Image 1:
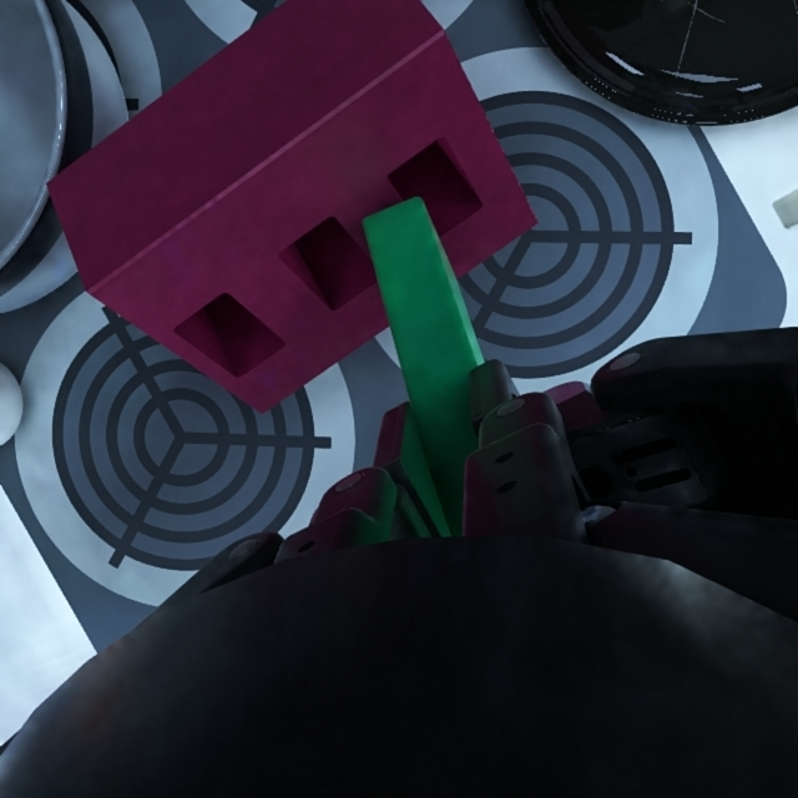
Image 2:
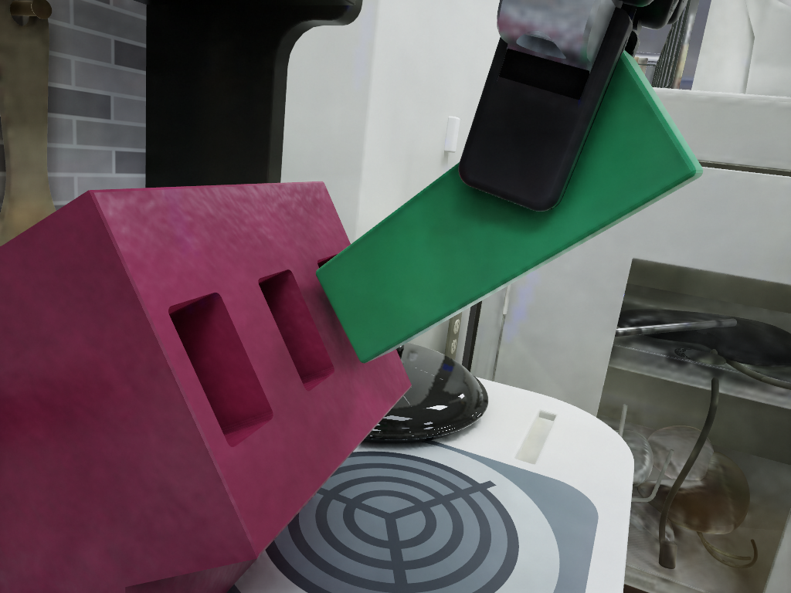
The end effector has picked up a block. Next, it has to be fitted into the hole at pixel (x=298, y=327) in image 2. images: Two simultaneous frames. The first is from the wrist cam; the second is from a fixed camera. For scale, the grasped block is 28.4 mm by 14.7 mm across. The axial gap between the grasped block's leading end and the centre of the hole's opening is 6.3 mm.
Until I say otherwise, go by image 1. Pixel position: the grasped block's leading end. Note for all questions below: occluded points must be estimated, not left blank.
(409, 246)
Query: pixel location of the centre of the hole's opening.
(332, 266)
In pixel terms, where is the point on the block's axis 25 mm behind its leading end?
(432, 321)
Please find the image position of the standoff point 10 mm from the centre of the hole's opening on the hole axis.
(349, 294)
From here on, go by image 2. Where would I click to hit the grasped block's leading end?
(352, 313)
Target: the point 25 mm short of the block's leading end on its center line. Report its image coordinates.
(417, 270)
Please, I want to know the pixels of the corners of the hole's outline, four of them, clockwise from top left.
(256, 279), (290, 268), (335, 371), (306, 392)
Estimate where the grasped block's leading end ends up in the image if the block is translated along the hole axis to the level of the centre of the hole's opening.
(333, 320)
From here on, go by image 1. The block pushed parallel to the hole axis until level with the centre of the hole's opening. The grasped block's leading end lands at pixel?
(398, 229)
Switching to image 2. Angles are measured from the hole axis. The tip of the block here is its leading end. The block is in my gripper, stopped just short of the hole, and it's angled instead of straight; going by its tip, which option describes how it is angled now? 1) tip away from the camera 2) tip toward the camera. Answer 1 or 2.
1
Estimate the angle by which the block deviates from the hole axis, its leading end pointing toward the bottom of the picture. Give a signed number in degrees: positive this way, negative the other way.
9
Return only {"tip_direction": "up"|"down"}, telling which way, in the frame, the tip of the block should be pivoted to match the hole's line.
{"tip_direction": "up"}
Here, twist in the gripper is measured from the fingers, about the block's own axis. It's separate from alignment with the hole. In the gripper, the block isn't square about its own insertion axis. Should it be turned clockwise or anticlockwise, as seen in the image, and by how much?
anticlockwise, 6°
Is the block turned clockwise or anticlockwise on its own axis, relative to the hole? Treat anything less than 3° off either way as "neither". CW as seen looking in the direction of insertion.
clockwise
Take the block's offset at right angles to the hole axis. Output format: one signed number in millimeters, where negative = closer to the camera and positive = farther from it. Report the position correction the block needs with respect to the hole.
-18
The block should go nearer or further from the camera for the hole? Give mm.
Nearer, 18 mm.
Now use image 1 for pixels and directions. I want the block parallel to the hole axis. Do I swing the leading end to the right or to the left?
left
